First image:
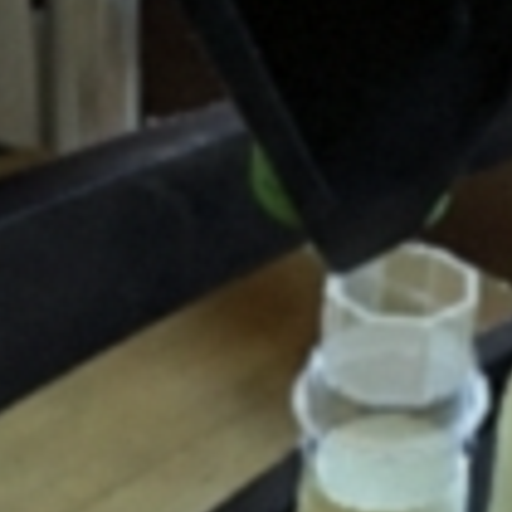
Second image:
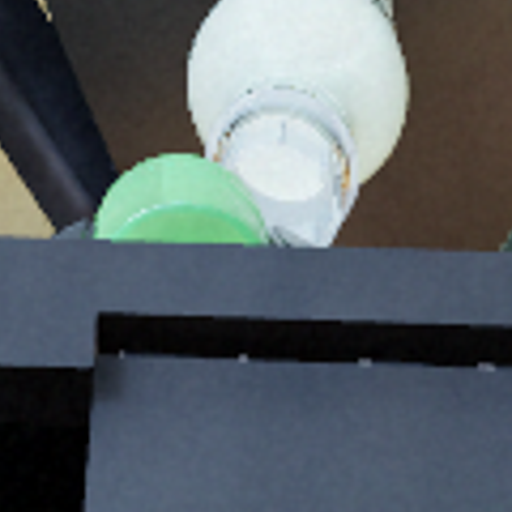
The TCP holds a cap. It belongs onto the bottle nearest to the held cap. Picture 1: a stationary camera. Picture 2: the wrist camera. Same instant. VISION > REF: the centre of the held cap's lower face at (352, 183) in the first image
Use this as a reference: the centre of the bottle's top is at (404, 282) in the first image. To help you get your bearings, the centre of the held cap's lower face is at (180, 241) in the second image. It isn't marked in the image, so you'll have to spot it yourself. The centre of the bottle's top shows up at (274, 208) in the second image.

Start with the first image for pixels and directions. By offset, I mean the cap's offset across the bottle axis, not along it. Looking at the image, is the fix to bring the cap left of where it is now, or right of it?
The fix is to bring it right.

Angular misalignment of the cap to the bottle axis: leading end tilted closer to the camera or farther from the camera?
farther

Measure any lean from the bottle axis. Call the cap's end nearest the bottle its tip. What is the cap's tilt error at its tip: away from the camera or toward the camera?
The tip is off by 10° away from the camera.

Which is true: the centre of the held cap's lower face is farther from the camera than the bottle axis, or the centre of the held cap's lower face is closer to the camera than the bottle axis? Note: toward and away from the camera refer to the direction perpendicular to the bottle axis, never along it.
farther

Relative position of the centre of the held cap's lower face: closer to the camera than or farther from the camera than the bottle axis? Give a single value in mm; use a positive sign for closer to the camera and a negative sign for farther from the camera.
-10.9

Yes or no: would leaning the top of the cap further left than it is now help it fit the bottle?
yes
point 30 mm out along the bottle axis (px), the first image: (425, 73)
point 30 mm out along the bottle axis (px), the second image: (258, 303)
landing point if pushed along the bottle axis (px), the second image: (188, 217)
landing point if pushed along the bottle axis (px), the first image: (348, 238)
